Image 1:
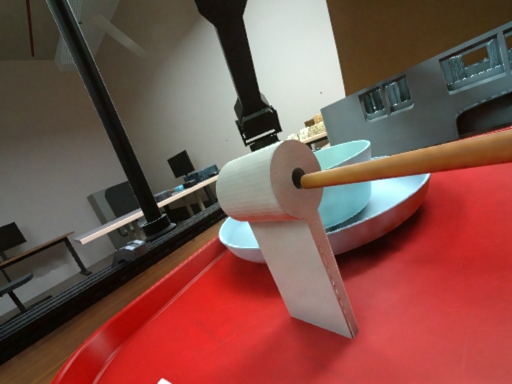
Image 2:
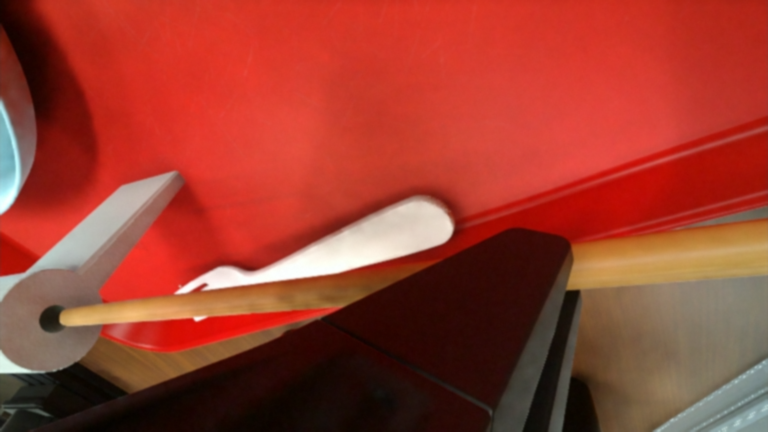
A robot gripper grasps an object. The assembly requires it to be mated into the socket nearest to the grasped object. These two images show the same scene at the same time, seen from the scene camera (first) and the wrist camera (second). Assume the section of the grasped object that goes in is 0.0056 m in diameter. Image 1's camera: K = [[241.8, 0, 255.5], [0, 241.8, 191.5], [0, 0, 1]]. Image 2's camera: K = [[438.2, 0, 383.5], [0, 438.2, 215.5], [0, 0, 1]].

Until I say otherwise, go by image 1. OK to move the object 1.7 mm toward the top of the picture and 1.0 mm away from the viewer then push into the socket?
Yes. It's already straight, so go ahead.
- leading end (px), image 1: (303, 182)
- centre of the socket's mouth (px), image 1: (299, 178)
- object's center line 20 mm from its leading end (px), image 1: (358, 172)
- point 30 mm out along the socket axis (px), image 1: (386, 160)
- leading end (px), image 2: (67, 317)
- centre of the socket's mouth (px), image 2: (54, 319)
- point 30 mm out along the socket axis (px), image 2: (121, 313)
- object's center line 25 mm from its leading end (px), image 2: (123, 311)
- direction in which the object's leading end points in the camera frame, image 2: [-0.90, 0.16, 0.41]
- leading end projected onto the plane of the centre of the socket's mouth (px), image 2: (62, 317)
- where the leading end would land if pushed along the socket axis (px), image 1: (298, 183)
